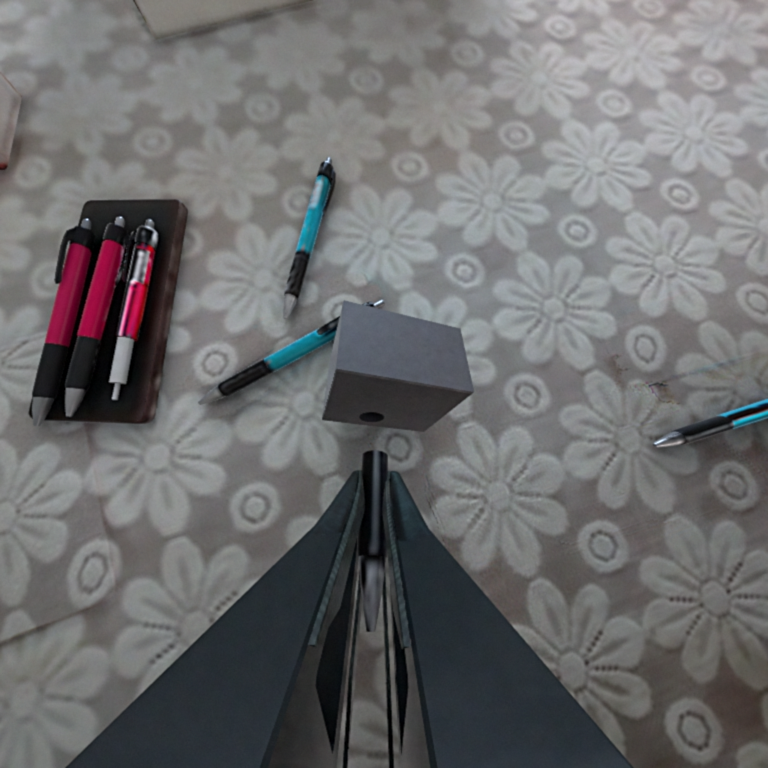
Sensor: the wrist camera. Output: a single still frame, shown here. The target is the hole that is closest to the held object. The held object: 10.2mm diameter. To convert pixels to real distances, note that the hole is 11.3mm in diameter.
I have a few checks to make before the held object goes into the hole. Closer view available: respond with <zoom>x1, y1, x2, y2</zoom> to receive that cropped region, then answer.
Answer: <zoom>270, 350, 480, 560</zoom>
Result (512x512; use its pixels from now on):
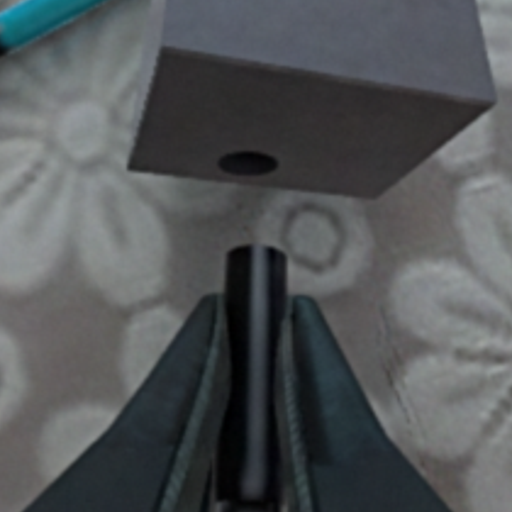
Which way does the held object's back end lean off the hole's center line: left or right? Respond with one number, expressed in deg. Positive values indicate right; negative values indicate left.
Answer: -1
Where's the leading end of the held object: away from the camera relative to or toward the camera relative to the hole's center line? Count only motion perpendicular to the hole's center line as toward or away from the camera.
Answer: Toward
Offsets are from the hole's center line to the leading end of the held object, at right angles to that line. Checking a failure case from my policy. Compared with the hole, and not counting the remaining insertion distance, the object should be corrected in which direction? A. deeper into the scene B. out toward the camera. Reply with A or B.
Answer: A
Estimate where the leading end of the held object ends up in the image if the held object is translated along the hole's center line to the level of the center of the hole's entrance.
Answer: (257, 151)
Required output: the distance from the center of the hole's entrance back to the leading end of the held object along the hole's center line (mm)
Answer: 18.7 mm
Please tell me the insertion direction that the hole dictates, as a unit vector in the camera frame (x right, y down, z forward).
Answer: [0.00, -0.86, 0.52]
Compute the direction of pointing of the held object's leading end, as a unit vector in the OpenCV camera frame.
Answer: [0.00, -0.76, 0.64]
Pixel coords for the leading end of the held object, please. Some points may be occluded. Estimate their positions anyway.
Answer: (255, 258)
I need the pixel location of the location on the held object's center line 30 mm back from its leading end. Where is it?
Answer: (250, 478)
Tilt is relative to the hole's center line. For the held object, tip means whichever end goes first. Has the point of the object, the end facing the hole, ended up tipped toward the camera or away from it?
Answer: Away from it
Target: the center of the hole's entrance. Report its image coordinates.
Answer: (248, 164)
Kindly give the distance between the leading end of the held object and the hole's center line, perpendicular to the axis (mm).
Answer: 5.8 mm
